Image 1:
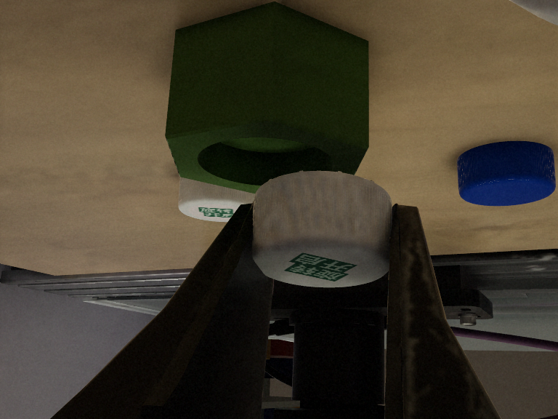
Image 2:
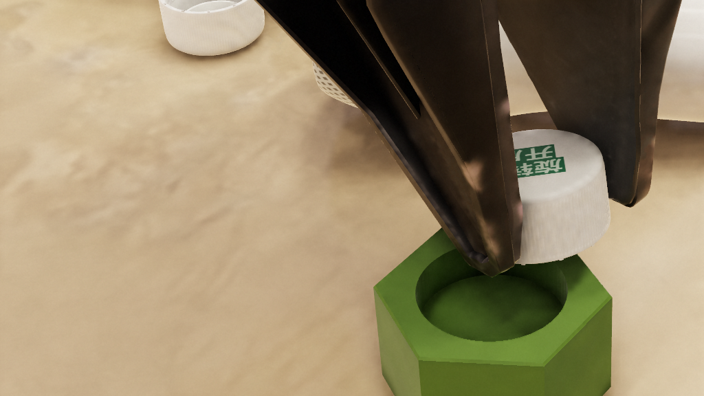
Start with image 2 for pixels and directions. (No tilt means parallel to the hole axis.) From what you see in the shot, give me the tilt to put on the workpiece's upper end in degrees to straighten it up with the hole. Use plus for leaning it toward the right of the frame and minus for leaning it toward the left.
5°

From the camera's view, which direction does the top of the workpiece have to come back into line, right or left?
Right

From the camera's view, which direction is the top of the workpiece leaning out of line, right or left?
Left

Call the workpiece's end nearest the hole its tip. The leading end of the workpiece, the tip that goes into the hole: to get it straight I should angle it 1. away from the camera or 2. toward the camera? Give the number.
1

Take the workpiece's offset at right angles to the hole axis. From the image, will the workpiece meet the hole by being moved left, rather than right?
Yes

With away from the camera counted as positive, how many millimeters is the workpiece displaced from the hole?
8.9 mm

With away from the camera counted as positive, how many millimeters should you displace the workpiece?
-8.9 mm
